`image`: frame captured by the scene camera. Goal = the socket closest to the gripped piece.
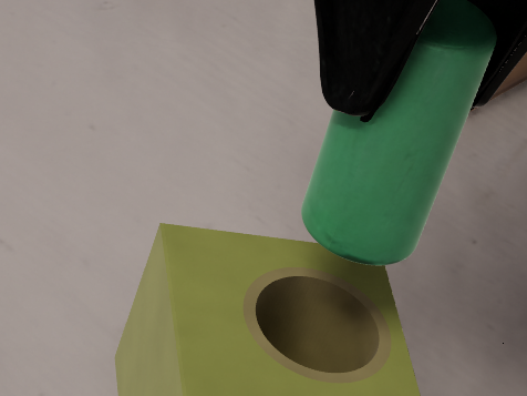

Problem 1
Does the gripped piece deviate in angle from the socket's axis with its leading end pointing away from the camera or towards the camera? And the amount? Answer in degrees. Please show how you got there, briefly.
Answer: If it were straight, the gripped piece would be seen about 52° from end-on
It's seen about 56° from end-on
Its back end leans 56 - 52 = 4° away from the camera, so its leading end points towards the camera
So: Towards, 4 deg
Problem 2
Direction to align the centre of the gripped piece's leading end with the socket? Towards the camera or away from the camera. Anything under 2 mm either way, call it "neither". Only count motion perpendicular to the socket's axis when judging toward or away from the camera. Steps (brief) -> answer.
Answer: Leading end at (358, 229), socket at (317, 323)
Gap along the axis ≈ 23.5 mm
Pushed straight in, it lands at (328, 295)
Its miss has a component of 30.0 px away from the camera
Scale that way ≈ 2.57 px/mm
Offset = 30.0 / 2.57 = 11.7 mm
So: Towards
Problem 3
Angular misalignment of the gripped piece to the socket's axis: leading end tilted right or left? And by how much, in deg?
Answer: Right, 4 deg
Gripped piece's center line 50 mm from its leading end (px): (419, 59)
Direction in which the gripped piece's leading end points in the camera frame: [-0.25, 0.77, 0.59]
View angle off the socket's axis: 49 deg
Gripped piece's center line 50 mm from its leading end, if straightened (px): (429, 70)
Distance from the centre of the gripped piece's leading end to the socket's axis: 11.7 mm
